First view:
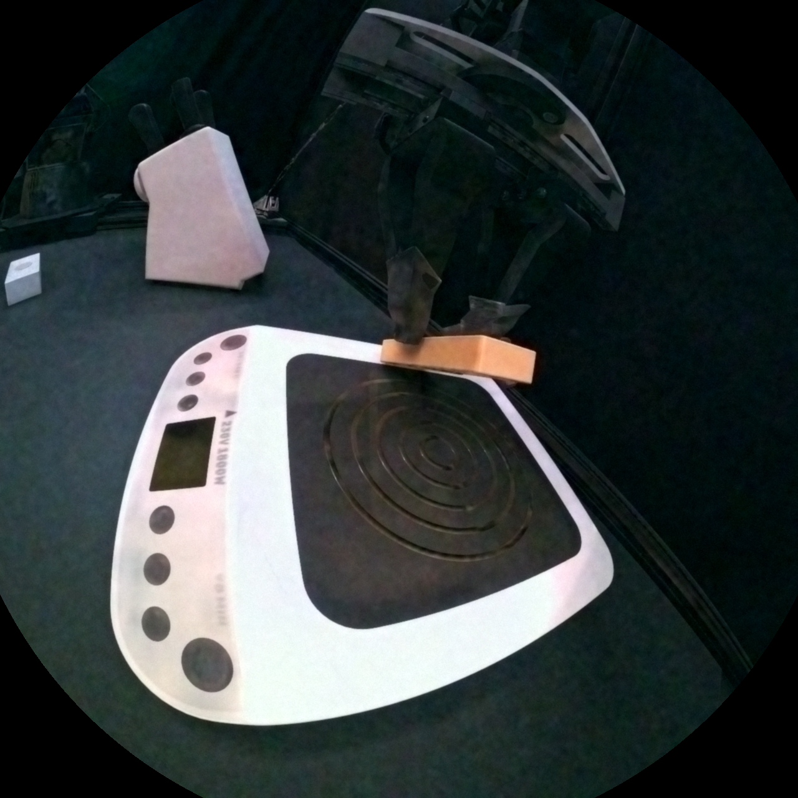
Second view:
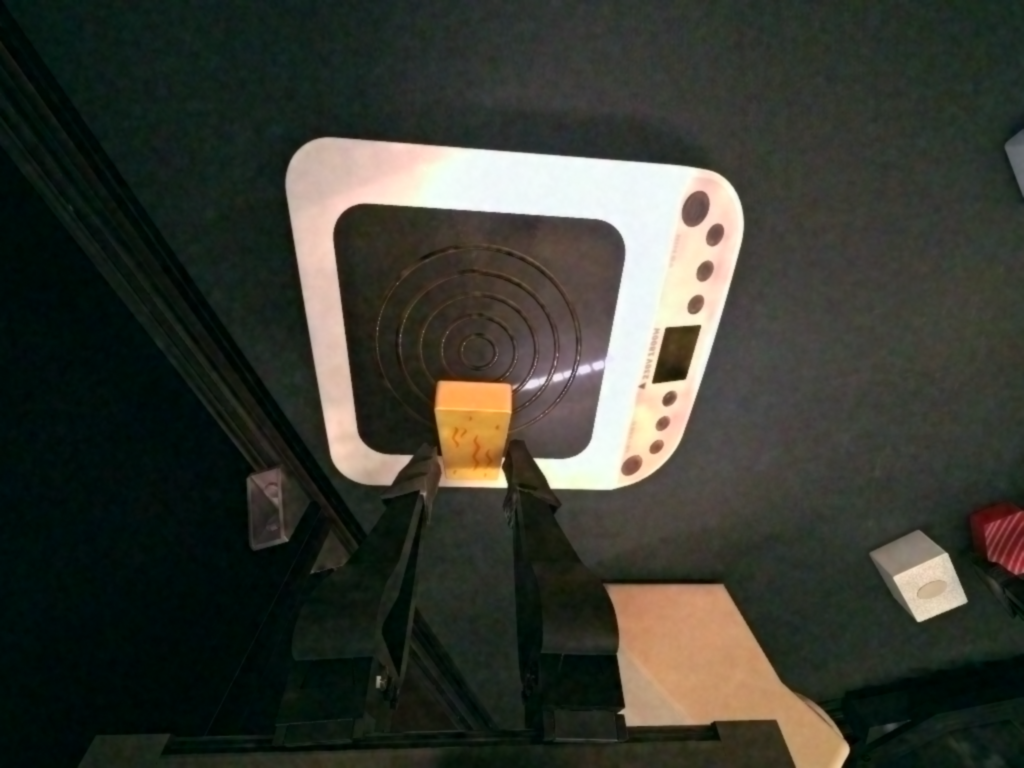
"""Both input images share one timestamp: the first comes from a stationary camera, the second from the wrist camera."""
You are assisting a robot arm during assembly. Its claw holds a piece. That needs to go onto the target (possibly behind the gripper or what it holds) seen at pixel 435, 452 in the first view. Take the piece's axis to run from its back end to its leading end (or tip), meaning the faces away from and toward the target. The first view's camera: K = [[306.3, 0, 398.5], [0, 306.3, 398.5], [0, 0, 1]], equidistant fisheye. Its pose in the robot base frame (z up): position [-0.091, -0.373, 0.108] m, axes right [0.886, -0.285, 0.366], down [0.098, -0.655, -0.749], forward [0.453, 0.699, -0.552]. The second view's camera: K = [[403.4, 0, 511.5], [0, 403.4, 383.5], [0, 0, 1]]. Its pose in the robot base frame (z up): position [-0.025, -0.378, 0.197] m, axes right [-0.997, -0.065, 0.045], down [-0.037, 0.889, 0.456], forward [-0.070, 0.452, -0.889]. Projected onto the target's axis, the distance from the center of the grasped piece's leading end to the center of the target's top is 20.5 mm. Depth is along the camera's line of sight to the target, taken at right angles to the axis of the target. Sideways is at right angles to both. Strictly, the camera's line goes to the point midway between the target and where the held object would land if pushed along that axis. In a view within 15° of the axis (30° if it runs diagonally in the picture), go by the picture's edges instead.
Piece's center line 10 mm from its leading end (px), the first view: (444, 347)

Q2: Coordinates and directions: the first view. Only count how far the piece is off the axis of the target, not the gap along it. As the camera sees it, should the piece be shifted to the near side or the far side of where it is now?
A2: the near side

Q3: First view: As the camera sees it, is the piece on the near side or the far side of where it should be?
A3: the far side

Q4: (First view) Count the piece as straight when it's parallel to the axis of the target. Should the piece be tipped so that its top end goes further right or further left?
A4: right

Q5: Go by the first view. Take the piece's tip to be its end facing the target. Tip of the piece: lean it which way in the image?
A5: Left

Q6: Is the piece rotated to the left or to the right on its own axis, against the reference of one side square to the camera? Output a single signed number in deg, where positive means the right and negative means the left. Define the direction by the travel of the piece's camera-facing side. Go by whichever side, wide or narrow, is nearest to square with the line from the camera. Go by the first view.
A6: 34
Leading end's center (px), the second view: (473, 426)
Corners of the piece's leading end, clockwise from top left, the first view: (378, 362), (477, 374), (532, 386), (421, 369)
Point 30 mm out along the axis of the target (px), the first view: (475, 392)
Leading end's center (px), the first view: (441, 371)
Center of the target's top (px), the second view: (483, 351)
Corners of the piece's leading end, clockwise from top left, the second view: (436, 378), (511, 381), (498, 458), (447, 456)
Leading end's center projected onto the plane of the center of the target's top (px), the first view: (420, 408)
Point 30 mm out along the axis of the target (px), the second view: (482, 383)

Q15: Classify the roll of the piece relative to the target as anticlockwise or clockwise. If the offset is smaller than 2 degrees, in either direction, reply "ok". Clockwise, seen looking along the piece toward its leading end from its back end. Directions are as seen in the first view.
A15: ok
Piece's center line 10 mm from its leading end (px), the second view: (472, 448)

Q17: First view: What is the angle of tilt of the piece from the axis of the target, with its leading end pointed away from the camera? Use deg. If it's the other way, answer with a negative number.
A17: -25

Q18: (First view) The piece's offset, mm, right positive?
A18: -14.6 mm

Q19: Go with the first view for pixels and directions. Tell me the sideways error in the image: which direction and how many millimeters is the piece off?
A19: Left, 14.6 mm
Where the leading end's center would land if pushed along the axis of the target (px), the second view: (475, 401)
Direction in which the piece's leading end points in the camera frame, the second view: [0.00, -0.86, 0.51]

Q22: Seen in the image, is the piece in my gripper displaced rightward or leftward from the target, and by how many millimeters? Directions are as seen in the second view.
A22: Leftward, 2.3 mm

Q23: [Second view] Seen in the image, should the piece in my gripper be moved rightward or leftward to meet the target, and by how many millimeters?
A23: Rightward, 2.3 mm
